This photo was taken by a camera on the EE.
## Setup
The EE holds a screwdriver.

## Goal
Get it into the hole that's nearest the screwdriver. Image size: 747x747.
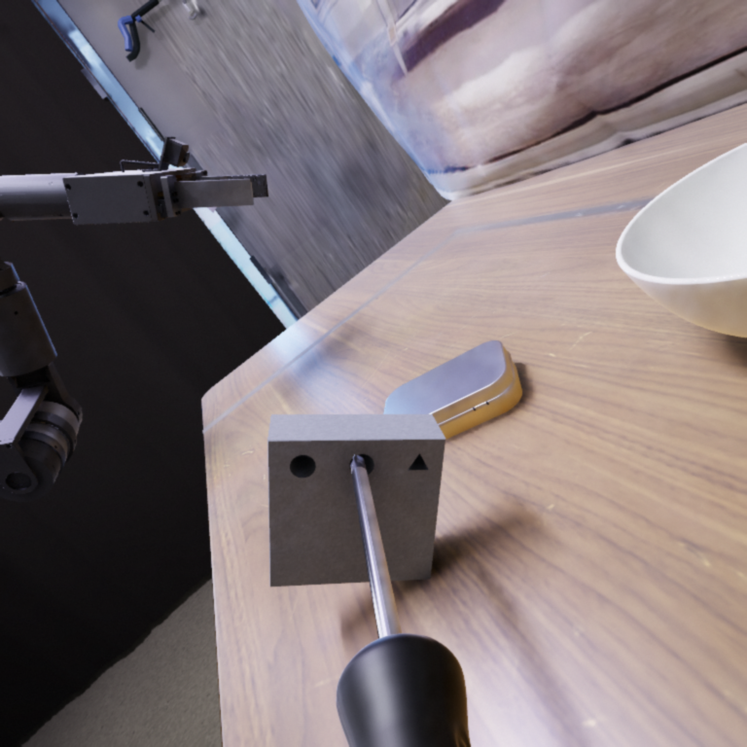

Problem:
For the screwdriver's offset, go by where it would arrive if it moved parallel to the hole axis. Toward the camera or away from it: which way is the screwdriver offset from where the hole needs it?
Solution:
Toward
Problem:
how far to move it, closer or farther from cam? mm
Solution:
farther, 7.7 mm
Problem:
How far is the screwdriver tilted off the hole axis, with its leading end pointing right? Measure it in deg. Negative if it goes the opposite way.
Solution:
0.4
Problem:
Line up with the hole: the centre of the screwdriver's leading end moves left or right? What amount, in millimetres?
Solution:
right, 1.5 mm
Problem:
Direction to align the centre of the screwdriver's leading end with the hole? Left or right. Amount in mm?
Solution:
right, 1.5 mm
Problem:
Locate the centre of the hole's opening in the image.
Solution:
(361, 465)
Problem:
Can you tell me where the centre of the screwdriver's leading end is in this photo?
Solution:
(356, 456)
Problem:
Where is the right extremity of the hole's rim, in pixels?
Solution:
(374, 462)
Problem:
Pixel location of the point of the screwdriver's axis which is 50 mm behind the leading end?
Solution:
(369, 529)
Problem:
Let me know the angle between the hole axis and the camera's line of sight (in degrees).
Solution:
30.2°
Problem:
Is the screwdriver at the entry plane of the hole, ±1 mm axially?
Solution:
no
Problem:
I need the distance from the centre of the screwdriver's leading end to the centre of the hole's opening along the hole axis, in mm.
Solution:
5.0 mm
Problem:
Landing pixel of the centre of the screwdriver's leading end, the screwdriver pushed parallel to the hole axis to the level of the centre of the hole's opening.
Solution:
(354, 450)
